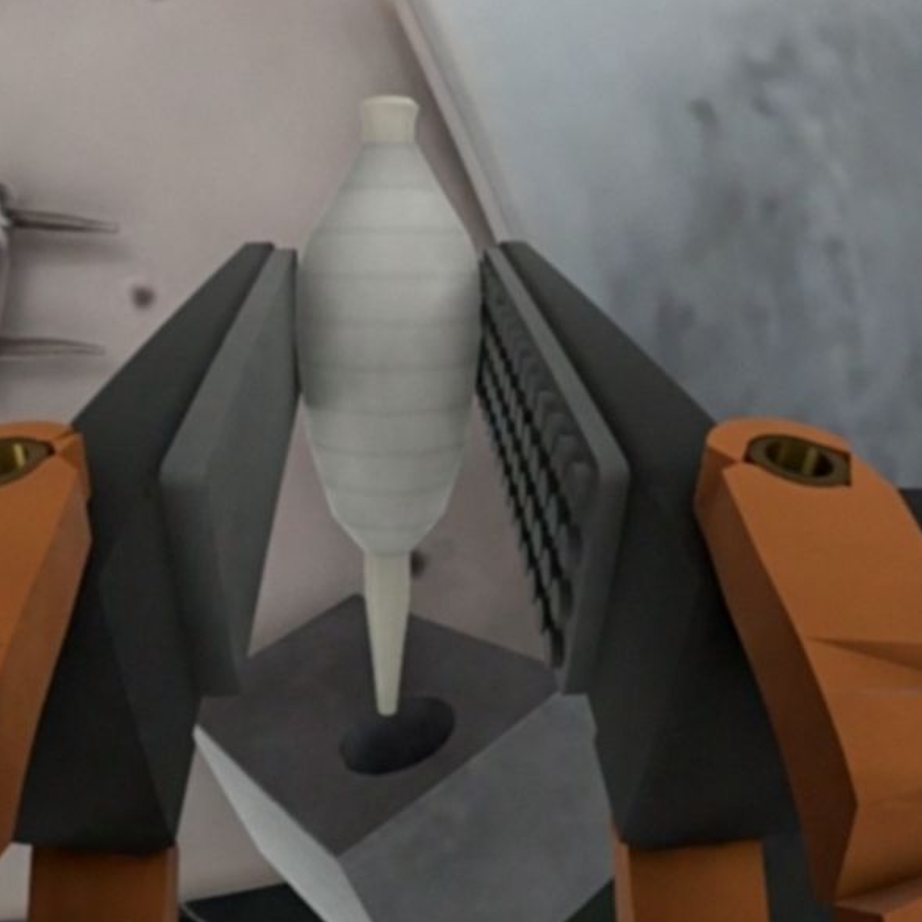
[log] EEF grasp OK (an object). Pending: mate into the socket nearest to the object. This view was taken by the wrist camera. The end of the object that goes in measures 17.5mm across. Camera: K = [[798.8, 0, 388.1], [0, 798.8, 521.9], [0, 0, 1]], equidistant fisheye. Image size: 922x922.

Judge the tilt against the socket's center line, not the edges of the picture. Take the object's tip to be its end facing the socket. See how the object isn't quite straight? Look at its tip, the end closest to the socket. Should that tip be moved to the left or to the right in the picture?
Right
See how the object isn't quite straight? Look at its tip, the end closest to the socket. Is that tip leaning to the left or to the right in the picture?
Left
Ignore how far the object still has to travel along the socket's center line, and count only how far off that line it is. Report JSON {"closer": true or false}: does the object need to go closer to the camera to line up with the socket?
{"closer": true}
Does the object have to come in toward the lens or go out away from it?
in
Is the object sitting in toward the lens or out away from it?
out
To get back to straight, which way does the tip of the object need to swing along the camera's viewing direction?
Toward the camera
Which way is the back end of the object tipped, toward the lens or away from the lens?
Toward the lens
